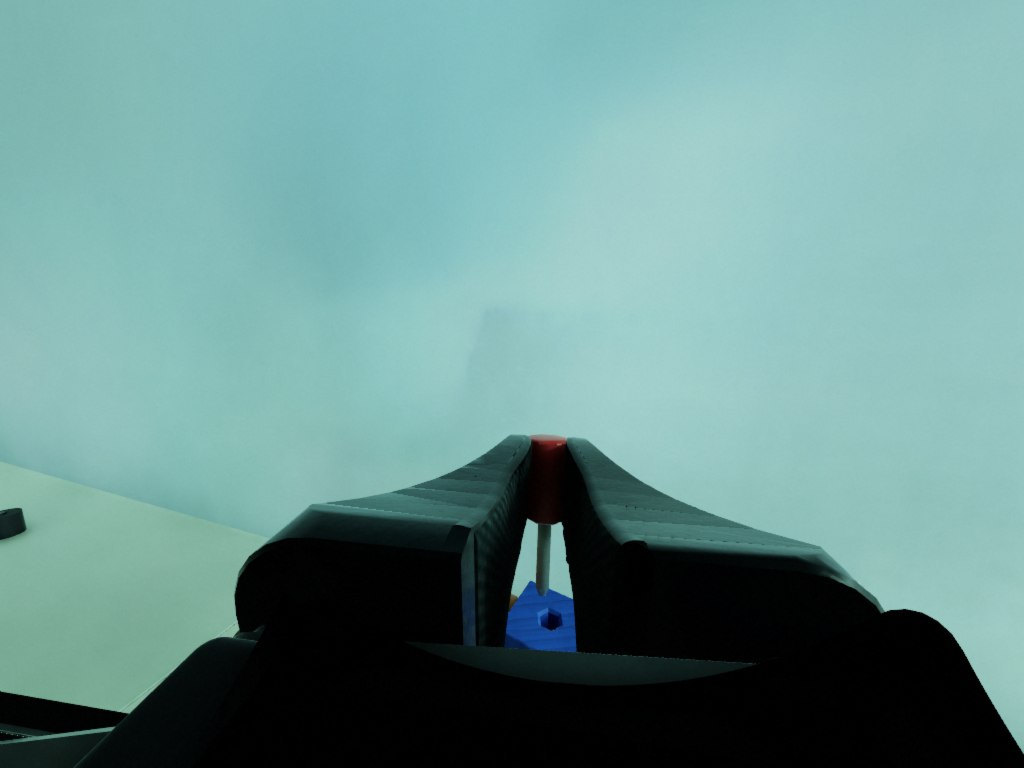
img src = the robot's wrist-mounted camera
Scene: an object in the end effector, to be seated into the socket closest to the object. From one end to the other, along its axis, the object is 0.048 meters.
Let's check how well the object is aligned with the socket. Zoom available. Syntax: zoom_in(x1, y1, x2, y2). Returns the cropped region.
zoom_in(460, 480, 640, 660)
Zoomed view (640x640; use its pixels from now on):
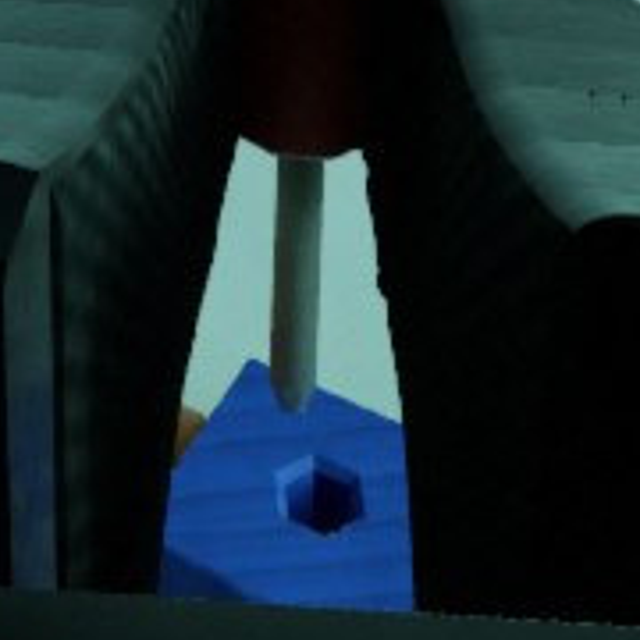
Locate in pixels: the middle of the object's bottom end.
[291, 408]
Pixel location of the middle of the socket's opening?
[320, 494]
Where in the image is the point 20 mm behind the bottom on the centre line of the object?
[300, 176]
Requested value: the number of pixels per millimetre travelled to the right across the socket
12.0
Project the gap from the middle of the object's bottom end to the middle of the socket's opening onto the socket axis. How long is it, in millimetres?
6 mm
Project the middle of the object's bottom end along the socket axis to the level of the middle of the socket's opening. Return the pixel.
[288, 473]
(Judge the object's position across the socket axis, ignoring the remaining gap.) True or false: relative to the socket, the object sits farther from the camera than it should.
True
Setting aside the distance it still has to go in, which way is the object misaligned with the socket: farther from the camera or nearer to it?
Farther
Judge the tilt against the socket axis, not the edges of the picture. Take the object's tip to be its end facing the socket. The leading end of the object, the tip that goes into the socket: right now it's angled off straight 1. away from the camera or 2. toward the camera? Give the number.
2
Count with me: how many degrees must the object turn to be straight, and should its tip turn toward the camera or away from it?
8.5 degrees, away from the camera.
